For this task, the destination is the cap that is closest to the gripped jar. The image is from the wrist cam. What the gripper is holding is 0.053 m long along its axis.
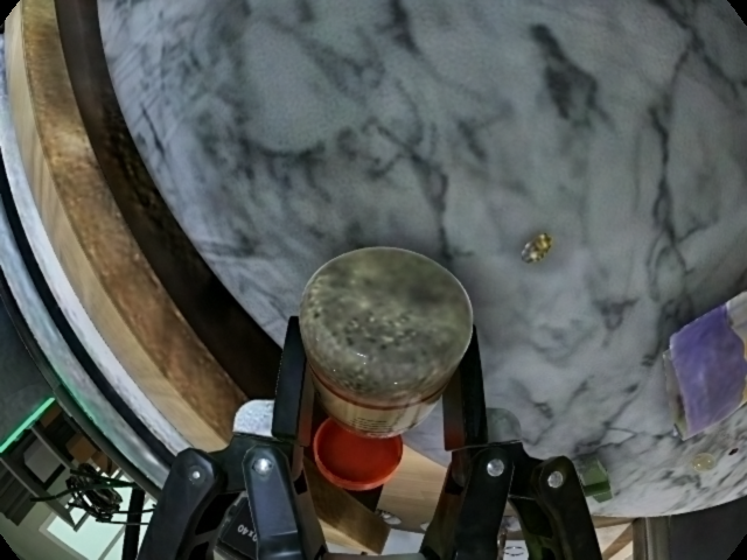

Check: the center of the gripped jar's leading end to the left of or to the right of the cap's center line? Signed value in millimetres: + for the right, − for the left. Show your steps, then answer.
Leading end at [375, 389], cap at [358, 444]
Gap along the axis ≈ 43.5 mm
Pushed straight in, it lands at [369, 442]
Its miss has a component of 10.8 px to the right
Scale that way ≈ 2.08 px/mm
Offset = 10.8 / 2.08 = 5.2 mm
=> 5.2

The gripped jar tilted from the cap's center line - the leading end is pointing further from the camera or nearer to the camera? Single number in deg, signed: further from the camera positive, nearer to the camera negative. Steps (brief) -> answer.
If it were straight, the gripped jar would be seen about 38° from end-on
It's seen about 26° from end-on
Its back end leans 38 - 26 = 12° nearer to the camera, so its leading end points further from the camera
=> 12

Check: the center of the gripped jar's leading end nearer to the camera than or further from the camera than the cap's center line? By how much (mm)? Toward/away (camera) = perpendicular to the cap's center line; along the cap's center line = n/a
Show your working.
Leading end at [375, 389], cap at [358, 444]
Gap along the axis ≈ 43.5 mm
Pushed straight in, it lands at [369, 442]
Its miss has a component of 2.9 px further from the camera
Scale that way ≈ 1.76 px/mm
Offset = 2.9 / 1.76 = 1.6 mm
=> further, 1.6 mm

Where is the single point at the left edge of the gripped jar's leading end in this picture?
[323, 384]

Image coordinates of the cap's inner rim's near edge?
[354, 482]

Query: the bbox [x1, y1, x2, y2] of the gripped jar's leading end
[323, 347, 426, 439]

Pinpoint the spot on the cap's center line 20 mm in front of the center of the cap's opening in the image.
[359, 423]

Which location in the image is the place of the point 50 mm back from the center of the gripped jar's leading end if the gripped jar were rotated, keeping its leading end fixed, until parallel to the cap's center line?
[387, 277]

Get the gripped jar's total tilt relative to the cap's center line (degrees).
12°
